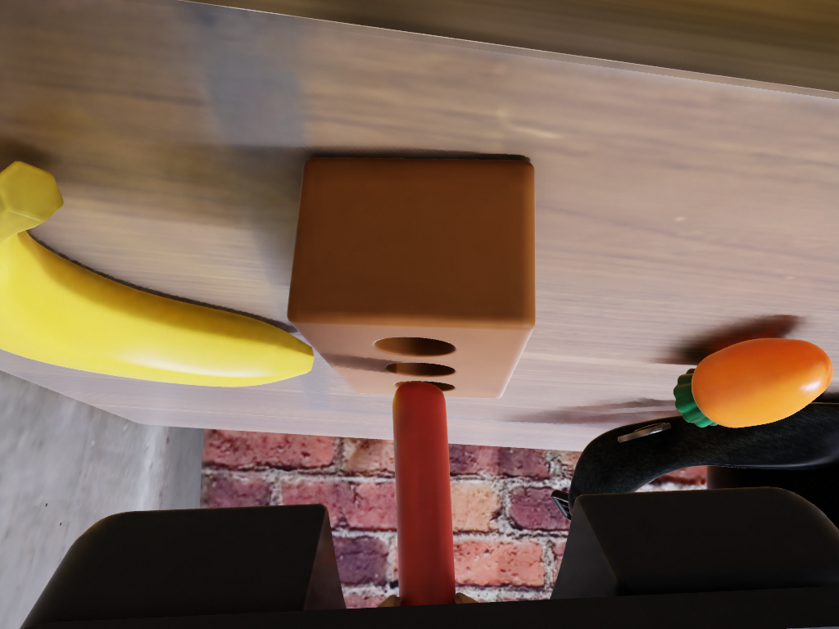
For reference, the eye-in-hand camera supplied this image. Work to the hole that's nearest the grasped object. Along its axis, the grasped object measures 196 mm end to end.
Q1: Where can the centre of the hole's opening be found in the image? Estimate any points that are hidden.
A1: x=420, y=369
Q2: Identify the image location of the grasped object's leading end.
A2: x=418, y=385
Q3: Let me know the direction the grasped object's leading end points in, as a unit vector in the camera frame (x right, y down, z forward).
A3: [0.03, -0.84, 0.54]
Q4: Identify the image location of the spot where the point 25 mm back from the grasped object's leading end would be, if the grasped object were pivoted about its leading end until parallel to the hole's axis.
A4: x=413, y=475
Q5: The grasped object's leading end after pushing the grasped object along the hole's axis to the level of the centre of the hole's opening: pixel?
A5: x=418, y=369
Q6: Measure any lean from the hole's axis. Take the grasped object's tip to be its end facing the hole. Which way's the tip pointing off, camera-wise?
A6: Away from the camera.
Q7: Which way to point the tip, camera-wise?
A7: Toward the camera.
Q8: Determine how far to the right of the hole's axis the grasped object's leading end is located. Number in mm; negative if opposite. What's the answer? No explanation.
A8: 0
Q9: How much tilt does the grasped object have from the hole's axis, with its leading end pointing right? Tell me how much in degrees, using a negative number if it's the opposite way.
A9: -1
